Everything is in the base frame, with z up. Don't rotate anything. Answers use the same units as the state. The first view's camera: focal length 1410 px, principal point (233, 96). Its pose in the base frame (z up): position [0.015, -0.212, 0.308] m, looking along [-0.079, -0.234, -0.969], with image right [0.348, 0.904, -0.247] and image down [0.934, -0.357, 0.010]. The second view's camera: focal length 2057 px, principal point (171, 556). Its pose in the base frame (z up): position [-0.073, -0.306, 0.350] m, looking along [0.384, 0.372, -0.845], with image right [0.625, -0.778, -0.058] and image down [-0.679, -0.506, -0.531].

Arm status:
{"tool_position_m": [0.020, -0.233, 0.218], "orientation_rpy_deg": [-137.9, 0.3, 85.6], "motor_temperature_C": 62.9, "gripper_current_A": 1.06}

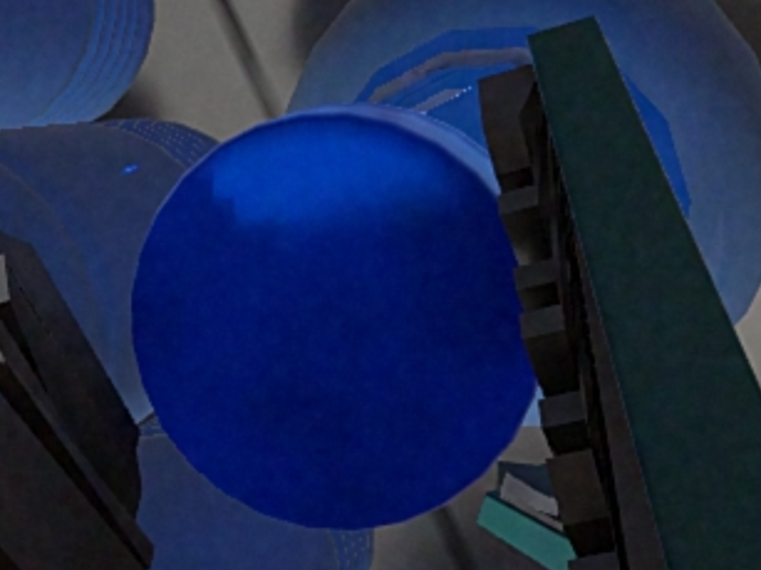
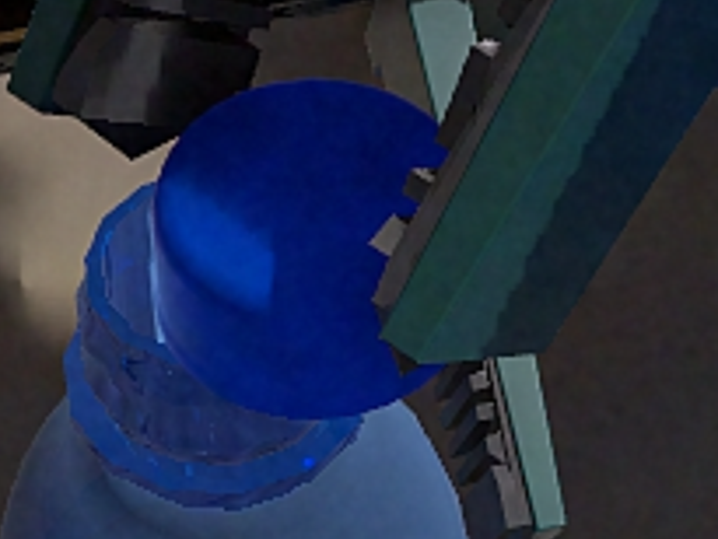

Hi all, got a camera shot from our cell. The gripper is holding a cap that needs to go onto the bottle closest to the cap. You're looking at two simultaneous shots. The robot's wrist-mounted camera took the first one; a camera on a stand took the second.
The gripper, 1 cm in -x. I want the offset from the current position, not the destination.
[-0.010, 0.000, 0.000]
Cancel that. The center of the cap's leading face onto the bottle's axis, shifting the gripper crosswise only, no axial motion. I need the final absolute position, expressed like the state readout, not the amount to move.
[0.018, -0.222, 0.218]
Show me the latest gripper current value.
1.06 A
